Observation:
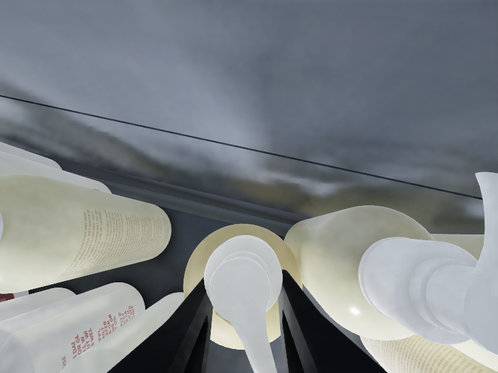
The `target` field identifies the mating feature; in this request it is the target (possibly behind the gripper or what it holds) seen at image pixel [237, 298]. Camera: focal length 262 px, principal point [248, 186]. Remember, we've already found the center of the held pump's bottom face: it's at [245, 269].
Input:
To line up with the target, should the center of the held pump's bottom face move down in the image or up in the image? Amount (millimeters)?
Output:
14.8 mm down
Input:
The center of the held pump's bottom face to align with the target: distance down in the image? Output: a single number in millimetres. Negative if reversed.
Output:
14.8
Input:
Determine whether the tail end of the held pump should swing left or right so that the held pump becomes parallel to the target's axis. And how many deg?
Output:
1° left
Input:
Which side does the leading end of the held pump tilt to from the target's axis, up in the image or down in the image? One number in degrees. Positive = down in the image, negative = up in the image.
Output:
-1
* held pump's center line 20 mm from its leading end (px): [243, 277]
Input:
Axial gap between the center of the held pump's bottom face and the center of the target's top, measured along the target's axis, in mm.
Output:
Unclear when looking along the axis: roughly 5 to 19 mm. A side view would help.
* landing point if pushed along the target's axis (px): [246, 266]
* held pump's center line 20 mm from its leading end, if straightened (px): [242, 276]
